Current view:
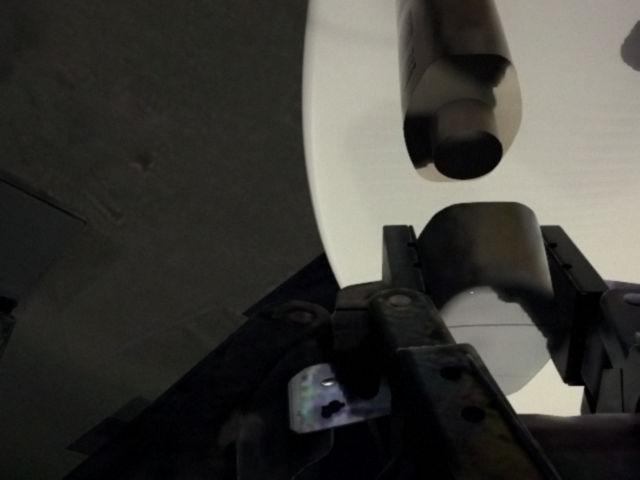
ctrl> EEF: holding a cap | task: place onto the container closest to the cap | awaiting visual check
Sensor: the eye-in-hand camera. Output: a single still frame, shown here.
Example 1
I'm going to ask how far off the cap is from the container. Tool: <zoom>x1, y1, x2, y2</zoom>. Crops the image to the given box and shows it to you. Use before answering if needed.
<zoom>270, 70, 610, 410</zoom>
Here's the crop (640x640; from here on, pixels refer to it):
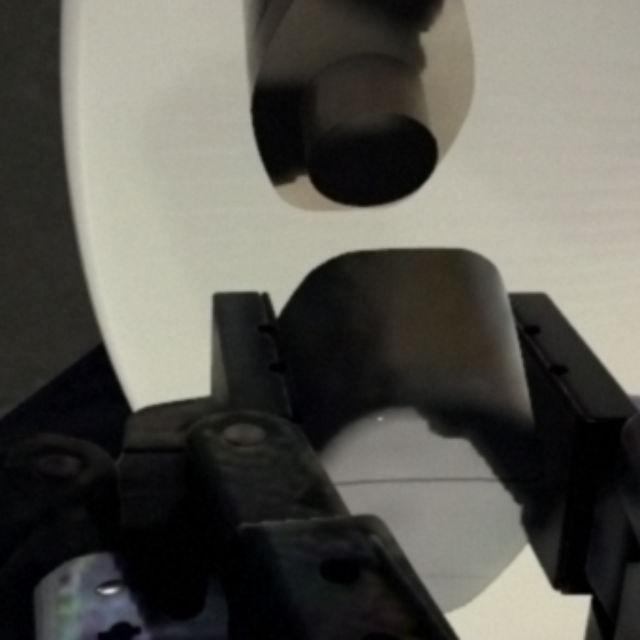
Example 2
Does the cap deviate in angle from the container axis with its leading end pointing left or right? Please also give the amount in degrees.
Left, 1°
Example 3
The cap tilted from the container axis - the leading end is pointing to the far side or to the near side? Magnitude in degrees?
0°
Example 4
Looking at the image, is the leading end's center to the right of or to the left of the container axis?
Left
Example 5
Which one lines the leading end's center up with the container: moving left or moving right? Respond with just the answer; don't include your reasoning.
Right
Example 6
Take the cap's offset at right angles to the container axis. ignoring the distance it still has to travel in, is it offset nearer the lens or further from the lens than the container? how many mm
further from the lens, 4.1 mm
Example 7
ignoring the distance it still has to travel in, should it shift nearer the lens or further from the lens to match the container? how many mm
nearer the lens, 4.1 mm
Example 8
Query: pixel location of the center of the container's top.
[373, 161]
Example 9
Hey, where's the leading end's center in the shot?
[382, 371]
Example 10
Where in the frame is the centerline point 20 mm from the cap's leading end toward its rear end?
[407, 507]
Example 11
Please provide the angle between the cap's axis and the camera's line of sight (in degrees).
53°
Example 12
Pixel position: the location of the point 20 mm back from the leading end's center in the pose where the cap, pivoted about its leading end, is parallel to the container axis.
[404, 508]
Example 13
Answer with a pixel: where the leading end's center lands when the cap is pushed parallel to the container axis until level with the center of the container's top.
[353, 186]
